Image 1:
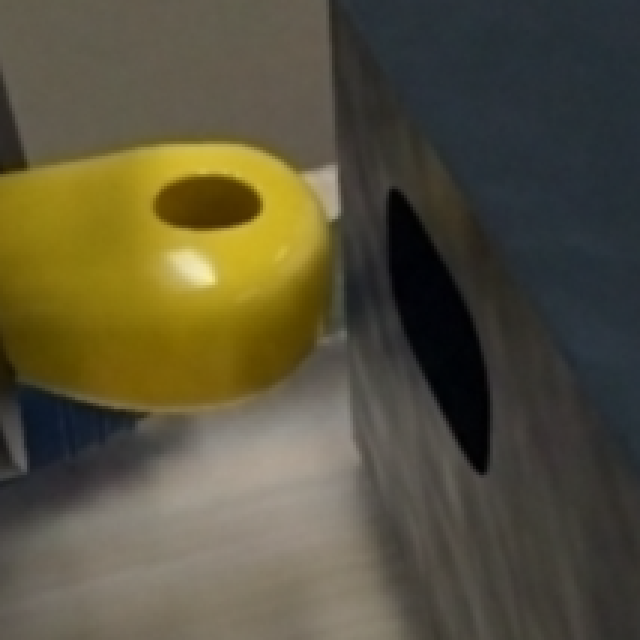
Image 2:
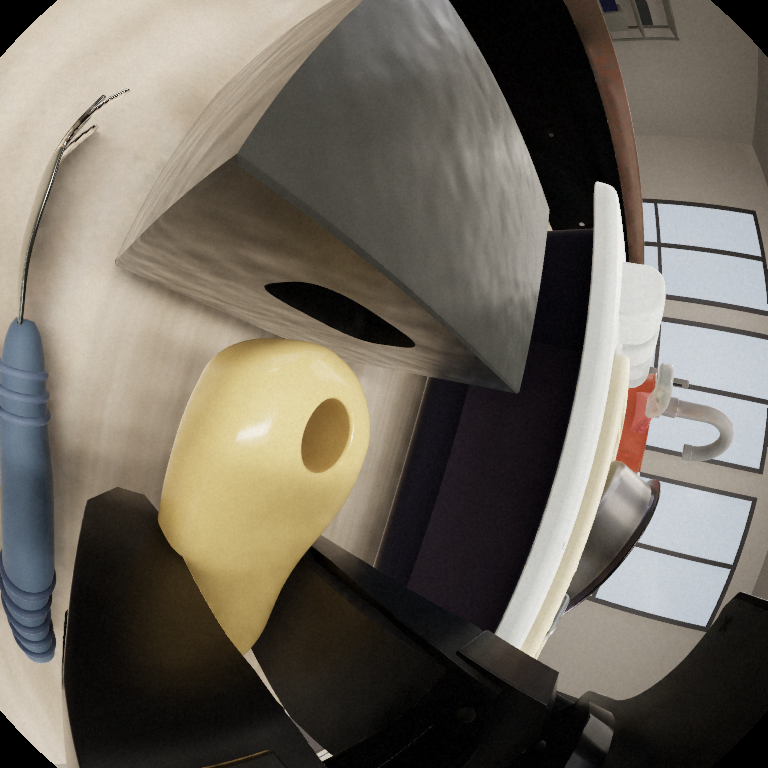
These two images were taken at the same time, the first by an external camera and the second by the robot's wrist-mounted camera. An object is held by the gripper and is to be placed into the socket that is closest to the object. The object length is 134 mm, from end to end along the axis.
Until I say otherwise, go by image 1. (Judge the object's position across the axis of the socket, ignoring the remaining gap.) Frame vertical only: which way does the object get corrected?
Toward the bottom
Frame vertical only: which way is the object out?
Toward the top
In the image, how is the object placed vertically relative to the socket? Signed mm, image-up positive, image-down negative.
+8 mm
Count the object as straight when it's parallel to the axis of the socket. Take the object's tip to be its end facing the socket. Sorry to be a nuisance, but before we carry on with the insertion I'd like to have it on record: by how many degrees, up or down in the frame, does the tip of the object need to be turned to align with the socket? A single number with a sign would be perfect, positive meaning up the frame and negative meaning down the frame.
+9.0°
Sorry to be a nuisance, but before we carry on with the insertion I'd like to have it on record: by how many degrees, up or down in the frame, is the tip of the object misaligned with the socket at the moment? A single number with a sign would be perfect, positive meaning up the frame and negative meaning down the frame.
-9.0°
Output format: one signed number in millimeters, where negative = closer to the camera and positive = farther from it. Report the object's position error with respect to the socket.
3
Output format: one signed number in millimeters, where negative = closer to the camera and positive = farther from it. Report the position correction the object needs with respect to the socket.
-3
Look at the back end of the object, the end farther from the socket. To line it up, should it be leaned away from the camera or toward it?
Toward it
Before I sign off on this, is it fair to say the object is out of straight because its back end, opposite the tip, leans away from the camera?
Yes
